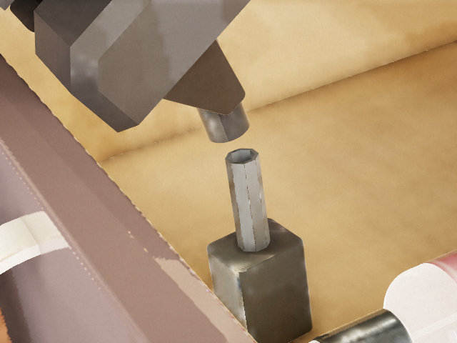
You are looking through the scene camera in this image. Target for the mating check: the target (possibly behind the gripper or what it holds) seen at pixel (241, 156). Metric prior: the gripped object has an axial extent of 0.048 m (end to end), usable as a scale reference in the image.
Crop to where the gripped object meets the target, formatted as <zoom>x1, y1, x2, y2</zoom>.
<zoom>170, 100, 270, 200</zoom>
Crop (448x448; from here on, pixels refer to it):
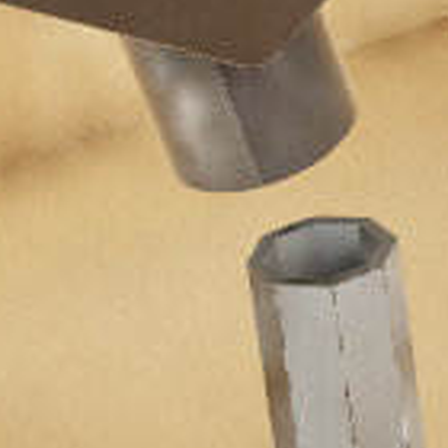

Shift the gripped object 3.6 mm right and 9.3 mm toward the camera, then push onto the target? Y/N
No. Swing the gripped object's rear end 11° right and 5° away from the camera, pivoting on its lower end. Then make that move, and guide it straight on.

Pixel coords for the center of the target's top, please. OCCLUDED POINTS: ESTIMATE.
(322, 250)

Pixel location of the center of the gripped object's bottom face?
(262, 131)

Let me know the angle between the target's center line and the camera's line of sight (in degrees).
62°

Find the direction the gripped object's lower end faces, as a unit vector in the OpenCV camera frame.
[0.31, 0.78, 0.55]

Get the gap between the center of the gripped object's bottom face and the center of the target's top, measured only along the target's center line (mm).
7.2 mm

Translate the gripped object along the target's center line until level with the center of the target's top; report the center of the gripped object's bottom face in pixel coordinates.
(273, 205)

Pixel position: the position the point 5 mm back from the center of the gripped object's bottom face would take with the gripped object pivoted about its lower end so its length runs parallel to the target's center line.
(254, 79)

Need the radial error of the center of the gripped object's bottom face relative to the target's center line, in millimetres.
10.0 mm
